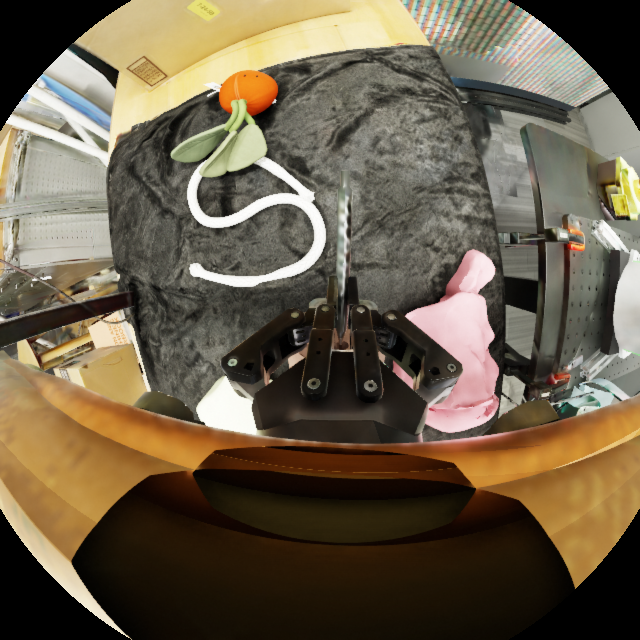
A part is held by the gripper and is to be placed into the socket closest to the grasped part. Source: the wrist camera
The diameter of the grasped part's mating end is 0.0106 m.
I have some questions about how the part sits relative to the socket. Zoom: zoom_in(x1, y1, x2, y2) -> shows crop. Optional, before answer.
zoom_in(290, 270, 390, 370)
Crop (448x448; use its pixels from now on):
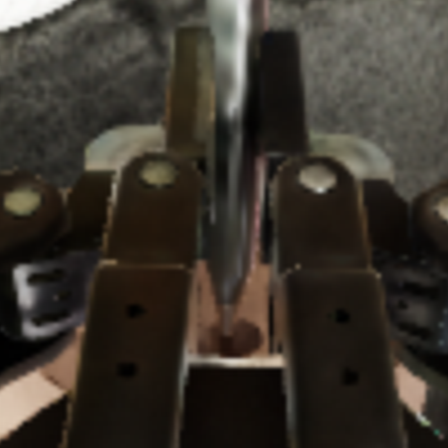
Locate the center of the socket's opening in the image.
(233,337)
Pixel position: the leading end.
(225,332)
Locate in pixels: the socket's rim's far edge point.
(234,318)
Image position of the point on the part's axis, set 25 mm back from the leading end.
(230,232)
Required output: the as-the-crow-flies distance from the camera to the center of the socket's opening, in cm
23.3 cm
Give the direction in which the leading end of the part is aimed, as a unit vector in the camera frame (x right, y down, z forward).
[0.01, 0.81, 0.59]
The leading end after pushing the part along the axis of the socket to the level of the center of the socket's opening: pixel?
(225,343)
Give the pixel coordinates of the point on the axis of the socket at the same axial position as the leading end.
(234,326)
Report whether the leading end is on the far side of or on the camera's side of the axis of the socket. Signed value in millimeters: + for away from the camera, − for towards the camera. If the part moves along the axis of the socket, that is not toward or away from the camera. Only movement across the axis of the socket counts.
-2
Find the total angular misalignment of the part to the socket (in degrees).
1
